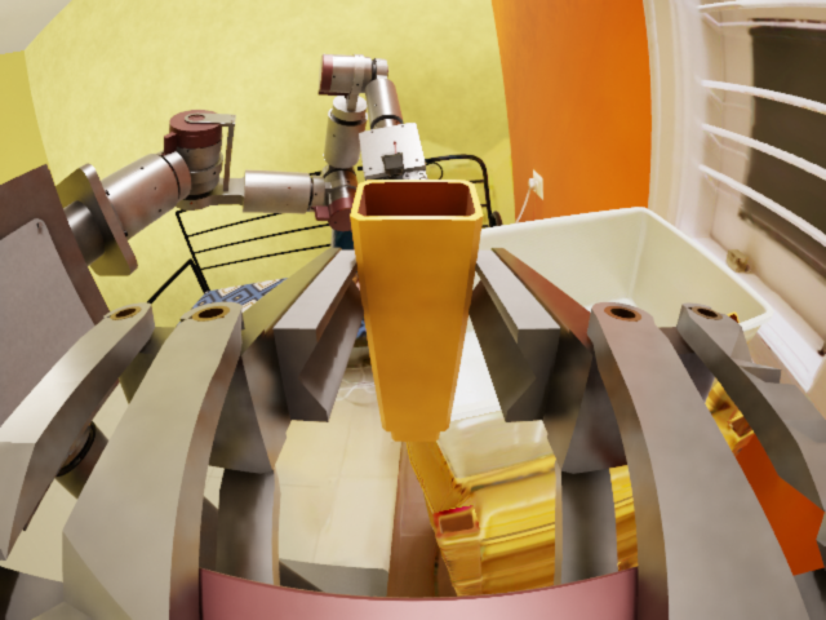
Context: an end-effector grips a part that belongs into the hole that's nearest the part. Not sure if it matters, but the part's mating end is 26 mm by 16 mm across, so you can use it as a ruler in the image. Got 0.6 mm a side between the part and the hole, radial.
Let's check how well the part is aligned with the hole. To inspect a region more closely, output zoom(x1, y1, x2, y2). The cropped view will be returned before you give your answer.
zoom(190, 250, 560, 620)
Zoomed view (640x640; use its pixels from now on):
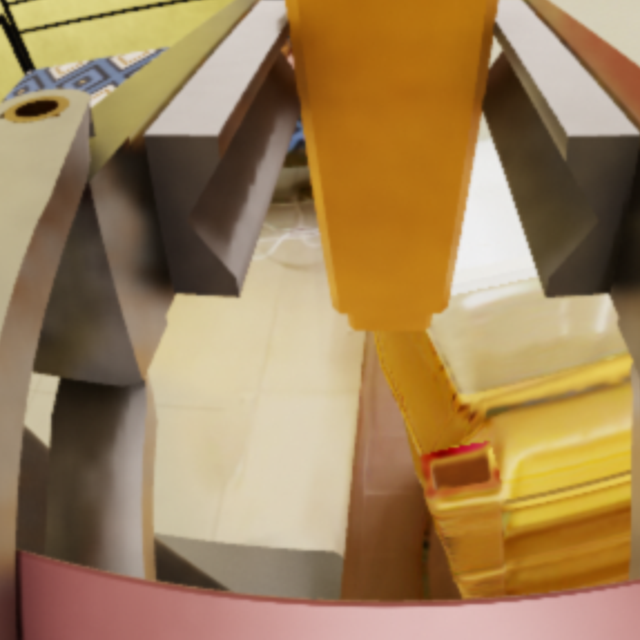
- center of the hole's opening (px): [460, 470]
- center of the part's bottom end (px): [389, 308]
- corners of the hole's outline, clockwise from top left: [429, 459], [486, 449], [492, 481], [433, 491]
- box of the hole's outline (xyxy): [429, 449, 492, 491]
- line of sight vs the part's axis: 25°
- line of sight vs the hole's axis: 24°
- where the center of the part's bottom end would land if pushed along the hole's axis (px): [431, 463]
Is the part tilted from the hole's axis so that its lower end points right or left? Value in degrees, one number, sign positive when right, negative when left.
-7
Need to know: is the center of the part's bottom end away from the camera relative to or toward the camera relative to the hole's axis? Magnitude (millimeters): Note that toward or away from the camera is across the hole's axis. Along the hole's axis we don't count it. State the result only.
away, 7 mm
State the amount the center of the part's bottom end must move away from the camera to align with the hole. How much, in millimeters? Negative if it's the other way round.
-7
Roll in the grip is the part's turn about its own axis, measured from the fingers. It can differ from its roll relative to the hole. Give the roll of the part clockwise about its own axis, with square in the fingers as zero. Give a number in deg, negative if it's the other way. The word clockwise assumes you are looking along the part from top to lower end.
0
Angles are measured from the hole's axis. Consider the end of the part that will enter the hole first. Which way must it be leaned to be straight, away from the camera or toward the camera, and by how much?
Toward the camera, 15°
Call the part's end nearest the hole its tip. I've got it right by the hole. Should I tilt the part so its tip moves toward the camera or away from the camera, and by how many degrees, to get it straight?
Tip toward the camera, 15°
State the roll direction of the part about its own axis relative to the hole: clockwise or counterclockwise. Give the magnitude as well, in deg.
clockwise, 6°
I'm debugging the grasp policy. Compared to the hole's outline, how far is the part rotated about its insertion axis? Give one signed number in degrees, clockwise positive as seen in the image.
6°
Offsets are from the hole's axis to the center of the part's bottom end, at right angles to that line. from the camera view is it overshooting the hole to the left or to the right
to the left
